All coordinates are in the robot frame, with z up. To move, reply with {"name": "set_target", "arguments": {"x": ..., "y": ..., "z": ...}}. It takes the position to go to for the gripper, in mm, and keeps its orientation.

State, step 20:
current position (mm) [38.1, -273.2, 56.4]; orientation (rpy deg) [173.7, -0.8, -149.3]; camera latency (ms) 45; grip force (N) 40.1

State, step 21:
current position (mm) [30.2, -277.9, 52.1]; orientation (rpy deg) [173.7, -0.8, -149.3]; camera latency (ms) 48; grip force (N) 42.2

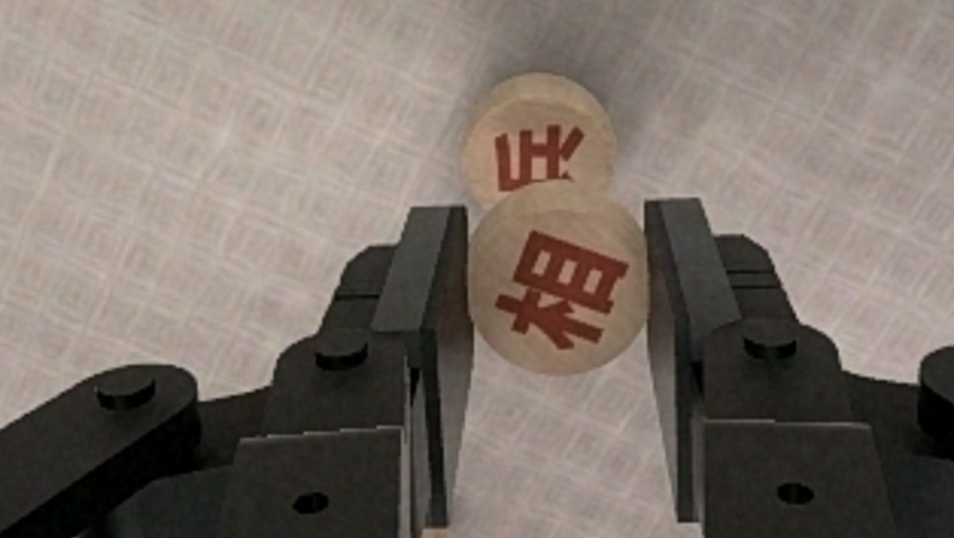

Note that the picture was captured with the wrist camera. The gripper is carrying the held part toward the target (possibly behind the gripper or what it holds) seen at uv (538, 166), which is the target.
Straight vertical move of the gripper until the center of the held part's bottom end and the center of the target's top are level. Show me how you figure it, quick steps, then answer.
Now at [30.2, -277.9, 52.1]
Move by [0.0, 0.0, -28.7]
x: 30.2 + 0.0 = 30.2
y: -277.9 + 0.0 = -277.9
z: 52.1 - 28.7 = 23.4
Final answer: {"name": "set_target", "arguments": {"x": 30.2, "y": -277.9, "z": 23.4}}

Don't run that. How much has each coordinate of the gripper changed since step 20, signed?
[-7.9, -4.7, -4.3]
